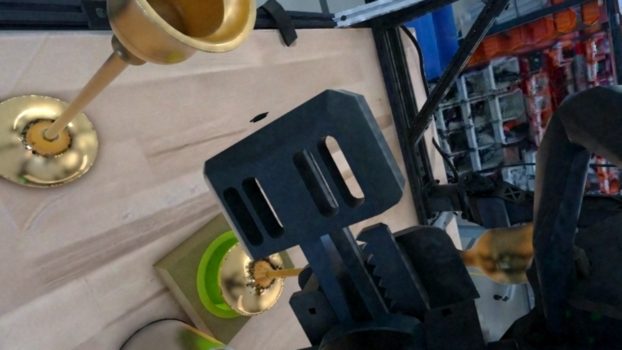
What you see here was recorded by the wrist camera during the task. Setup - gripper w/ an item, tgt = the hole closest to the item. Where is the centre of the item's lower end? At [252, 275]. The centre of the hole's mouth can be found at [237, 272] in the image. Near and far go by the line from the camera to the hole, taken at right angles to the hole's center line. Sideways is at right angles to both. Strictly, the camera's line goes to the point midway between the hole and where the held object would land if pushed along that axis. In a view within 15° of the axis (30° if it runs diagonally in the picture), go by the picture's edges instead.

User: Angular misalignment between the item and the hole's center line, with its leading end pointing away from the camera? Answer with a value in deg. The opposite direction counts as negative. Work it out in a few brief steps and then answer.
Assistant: If it were straight, the item would be seen about 37° from end-on
It's seen about 29° from end-on
Its tail end leans 37 - 29 = 8° towards the camera, so its leading end points away from the camera
Final answer: +8
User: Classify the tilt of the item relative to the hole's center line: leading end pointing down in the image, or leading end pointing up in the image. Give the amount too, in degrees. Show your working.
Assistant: Leading end at [252, 275]
50 mm back along its center line: [282, 273]
If it were straight, that would be at [288, 284]
The difference has a component of 9.2 px up in the image
At about 1.29 px/mm, that's 9.2 / 1.29 = 7.1 mm
Its tail end leans asin(7.1 / 50) = 8° that way, so its leading end points down in the image
Final answer: 8° down
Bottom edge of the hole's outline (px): [226, 309]
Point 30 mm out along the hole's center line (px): [255, 276]
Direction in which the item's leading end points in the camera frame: [-0.63, 0.27, 0.73]
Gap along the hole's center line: 22.3 mm
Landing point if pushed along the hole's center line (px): [238, 272]
